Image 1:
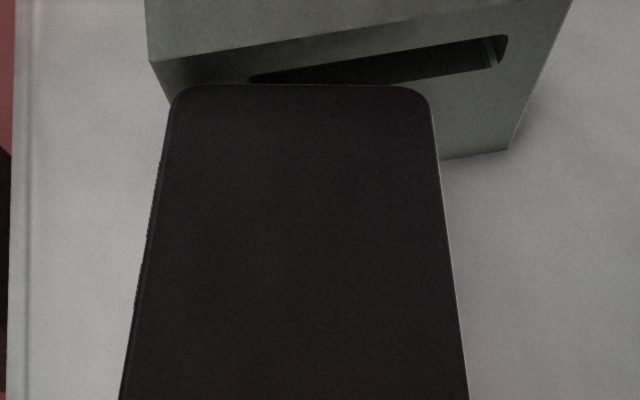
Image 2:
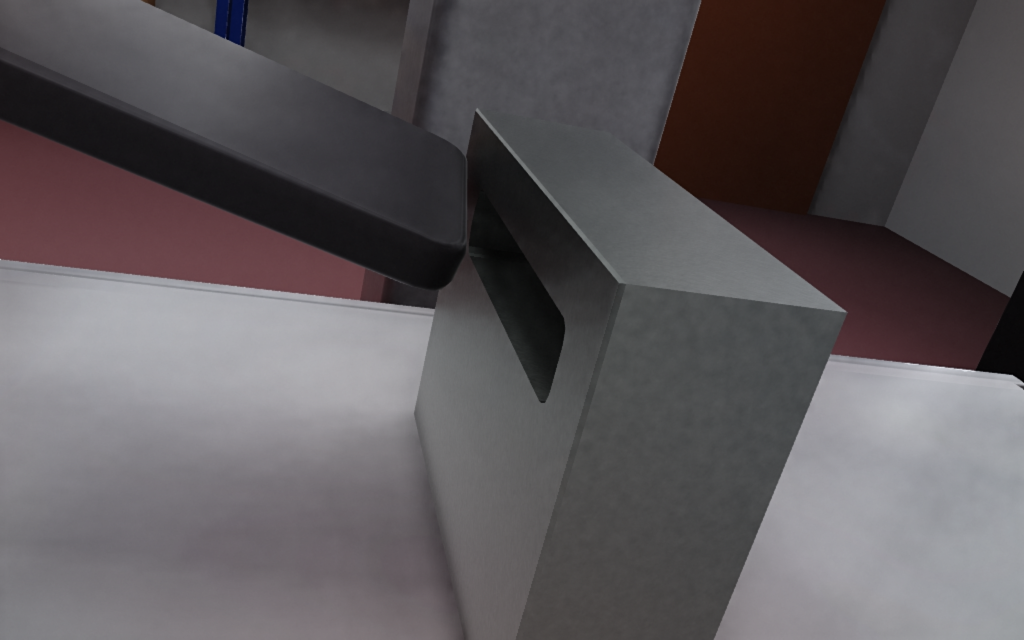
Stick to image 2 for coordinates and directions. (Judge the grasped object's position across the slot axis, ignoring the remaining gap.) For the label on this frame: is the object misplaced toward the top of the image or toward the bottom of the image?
Top

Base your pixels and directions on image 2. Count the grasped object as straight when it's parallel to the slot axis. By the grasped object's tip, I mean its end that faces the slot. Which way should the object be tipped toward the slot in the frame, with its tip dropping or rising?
rising

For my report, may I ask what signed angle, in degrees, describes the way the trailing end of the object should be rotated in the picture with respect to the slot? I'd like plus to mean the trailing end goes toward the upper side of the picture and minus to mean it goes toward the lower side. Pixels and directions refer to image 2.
-15.0°

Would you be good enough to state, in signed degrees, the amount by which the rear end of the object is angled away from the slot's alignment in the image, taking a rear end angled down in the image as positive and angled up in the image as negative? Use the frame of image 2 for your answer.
-15.0°

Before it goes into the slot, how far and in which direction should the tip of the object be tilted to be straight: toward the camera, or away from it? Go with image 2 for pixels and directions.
3.5° away from the camera

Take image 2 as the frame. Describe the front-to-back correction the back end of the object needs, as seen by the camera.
Leaning toward the camera

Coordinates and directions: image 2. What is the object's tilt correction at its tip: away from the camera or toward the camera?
The tip needs 3.5° away from the camera.

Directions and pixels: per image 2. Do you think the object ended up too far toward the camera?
No
